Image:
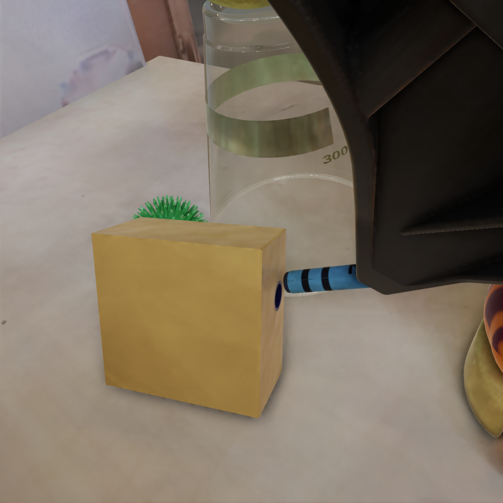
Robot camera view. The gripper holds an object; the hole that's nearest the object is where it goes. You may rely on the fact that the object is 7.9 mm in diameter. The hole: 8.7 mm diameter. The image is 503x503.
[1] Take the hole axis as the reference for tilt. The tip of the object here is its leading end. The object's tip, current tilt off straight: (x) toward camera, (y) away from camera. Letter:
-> y
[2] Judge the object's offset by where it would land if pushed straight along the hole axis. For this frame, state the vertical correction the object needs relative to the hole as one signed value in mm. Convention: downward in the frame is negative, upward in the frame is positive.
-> -5.0 mm
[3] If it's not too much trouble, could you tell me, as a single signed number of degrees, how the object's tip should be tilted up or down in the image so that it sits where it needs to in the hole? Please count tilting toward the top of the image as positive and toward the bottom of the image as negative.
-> +10°
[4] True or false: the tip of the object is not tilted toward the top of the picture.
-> True
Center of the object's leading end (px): [287, 282]
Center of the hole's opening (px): [278, 295]
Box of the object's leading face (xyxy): [282, 271, 292, 293]
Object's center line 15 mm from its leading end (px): [328, 278]
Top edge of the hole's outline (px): [279, 283]
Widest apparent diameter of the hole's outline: 25 px
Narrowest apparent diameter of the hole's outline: 6 px
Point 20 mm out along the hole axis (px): [335, 303]
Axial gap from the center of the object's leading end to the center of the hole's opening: 3.1 mm
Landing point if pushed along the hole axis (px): [278, 281]
